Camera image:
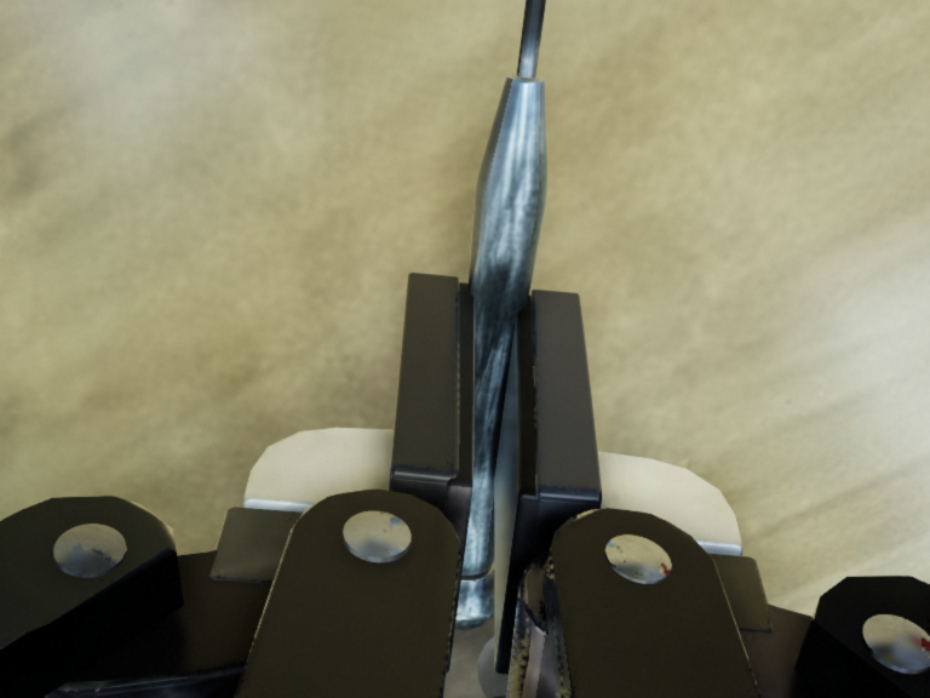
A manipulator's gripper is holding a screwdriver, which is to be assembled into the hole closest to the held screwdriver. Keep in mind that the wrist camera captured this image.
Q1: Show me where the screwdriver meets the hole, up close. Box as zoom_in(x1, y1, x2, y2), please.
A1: zoom_in(270, 268, 700, 698)
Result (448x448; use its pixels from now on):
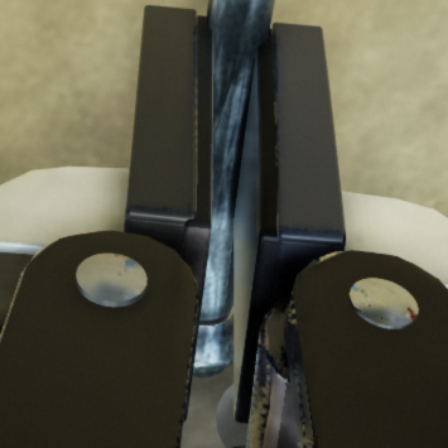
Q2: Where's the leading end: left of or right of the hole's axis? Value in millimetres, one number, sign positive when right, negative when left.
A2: -10
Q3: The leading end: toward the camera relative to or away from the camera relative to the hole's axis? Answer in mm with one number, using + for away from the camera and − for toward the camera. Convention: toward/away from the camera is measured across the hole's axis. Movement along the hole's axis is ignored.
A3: +4
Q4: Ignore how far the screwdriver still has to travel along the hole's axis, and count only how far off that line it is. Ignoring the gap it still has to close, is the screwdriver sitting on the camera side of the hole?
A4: No
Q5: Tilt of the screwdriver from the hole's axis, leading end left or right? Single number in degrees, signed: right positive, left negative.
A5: +3
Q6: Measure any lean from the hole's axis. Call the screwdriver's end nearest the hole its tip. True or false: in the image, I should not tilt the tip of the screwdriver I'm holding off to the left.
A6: False
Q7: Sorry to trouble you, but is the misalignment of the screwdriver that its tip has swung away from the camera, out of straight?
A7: No
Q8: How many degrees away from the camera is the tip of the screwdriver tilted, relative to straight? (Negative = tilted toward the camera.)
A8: -18°
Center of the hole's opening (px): (269, 421)
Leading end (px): (195, 355)
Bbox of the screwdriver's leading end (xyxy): [154, 329, 236, 384]
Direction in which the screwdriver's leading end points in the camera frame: [-0.10, 0.90, 0.43]
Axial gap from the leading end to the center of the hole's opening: 3 mm
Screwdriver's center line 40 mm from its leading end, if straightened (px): (235, 123)
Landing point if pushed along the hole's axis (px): (192, 369)
